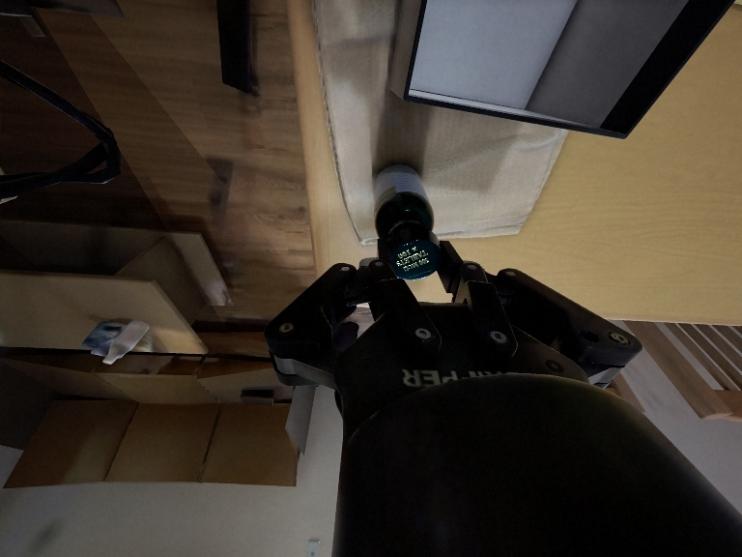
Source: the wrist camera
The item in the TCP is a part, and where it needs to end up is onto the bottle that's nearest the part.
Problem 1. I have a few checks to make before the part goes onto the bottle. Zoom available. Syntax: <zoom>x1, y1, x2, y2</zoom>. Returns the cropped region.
<zoom>350, 210, 450, 310</zoom>
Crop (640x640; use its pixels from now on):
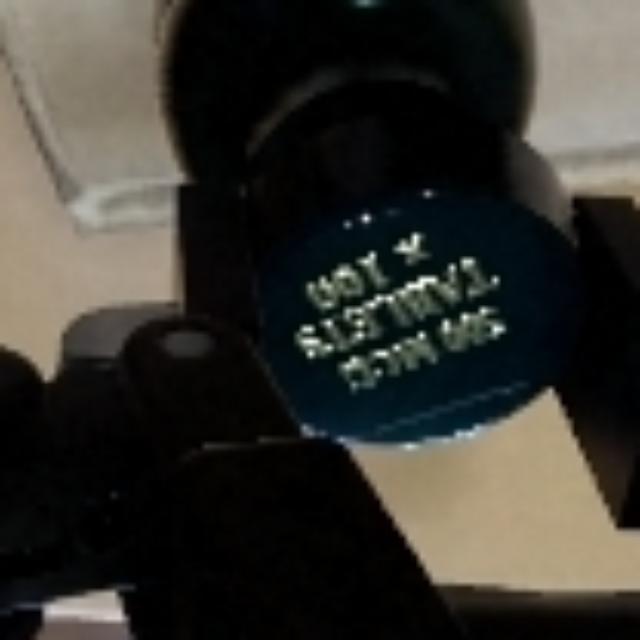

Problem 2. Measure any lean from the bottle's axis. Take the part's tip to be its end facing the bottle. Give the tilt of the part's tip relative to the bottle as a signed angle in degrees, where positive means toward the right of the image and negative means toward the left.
+3°

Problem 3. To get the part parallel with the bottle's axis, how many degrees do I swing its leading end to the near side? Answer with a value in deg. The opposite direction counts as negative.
-5

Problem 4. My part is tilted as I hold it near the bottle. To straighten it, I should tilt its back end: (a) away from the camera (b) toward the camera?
b

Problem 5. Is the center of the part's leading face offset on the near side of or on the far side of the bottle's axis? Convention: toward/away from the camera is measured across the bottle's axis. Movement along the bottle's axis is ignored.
far side

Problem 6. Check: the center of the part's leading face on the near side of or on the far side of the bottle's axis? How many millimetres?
3 mm to the far side

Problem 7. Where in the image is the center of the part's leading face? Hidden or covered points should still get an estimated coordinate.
(396, 250)

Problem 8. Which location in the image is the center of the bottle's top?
(370, 195)

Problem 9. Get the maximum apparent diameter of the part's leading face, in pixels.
351

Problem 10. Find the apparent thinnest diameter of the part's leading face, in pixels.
258

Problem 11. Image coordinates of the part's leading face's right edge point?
(572, 213)

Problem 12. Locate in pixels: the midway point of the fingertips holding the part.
(391, 262)

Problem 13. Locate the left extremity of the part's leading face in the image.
(230, 284)

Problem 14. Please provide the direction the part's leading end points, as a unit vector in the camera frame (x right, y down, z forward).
[0.03, -0.75, 0.66]

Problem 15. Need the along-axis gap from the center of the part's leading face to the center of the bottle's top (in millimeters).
7

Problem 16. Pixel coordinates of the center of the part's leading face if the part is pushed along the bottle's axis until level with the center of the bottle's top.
(388, 215)

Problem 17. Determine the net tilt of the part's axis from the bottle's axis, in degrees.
6
